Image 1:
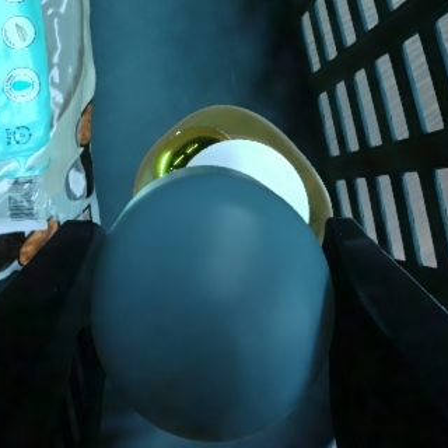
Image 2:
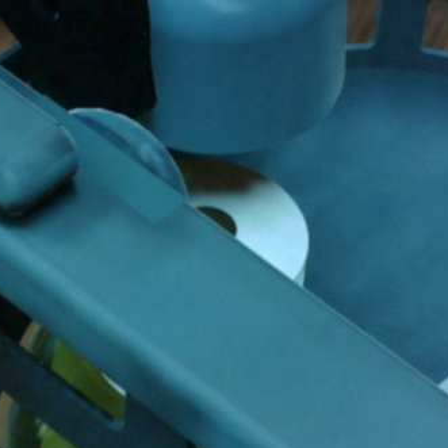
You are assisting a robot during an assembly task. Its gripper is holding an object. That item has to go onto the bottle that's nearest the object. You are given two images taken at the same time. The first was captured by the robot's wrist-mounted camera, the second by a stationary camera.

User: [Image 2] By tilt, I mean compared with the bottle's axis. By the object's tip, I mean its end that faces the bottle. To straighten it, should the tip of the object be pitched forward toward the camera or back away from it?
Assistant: The tip should be pitched back away from the camera.
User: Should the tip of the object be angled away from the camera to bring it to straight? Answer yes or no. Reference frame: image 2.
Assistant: yes
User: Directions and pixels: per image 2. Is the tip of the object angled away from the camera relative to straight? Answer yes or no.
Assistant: no
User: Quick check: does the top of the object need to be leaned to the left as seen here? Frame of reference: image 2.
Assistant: No.
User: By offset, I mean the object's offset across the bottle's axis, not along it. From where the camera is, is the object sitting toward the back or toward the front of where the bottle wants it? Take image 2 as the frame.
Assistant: back
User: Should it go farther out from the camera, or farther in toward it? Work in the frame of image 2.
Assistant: Farther in toward the camera, 11.2 mm.
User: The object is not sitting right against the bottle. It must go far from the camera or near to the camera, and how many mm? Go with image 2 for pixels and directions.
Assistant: Near to the camera, by 11.2 mm.
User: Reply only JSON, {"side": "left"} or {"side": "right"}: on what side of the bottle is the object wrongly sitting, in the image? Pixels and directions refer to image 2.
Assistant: {"side": "left"}
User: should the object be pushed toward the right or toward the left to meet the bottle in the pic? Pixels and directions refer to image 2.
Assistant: toward the right
